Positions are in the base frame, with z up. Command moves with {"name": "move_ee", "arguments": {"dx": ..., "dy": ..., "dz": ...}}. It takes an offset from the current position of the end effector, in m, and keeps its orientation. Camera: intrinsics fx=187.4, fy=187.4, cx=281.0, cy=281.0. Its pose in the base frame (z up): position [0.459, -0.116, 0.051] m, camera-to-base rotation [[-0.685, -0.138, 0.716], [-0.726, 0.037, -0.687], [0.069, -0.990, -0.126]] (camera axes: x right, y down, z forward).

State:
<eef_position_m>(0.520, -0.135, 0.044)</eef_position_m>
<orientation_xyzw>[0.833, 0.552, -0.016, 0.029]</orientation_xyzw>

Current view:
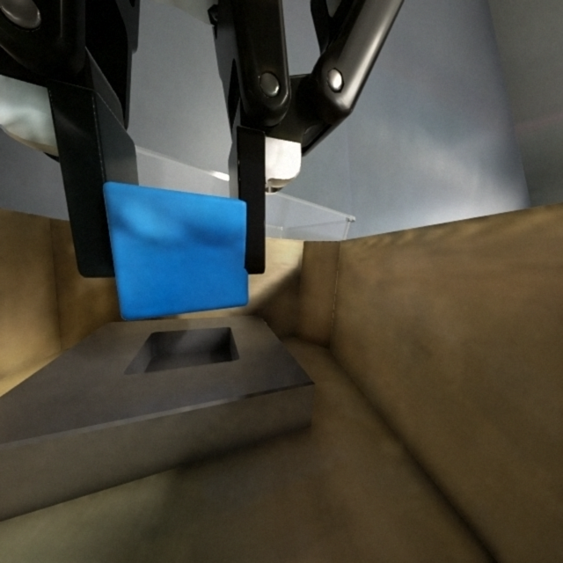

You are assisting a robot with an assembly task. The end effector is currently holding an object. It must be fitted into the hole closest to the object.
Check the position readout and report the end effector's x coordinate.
0.520 m
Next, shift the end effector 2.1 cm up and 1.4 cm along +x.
{"name": "move_ee", "arguments": {"dx": 0.014, "dy": 0.000, "dz": 0.021}}
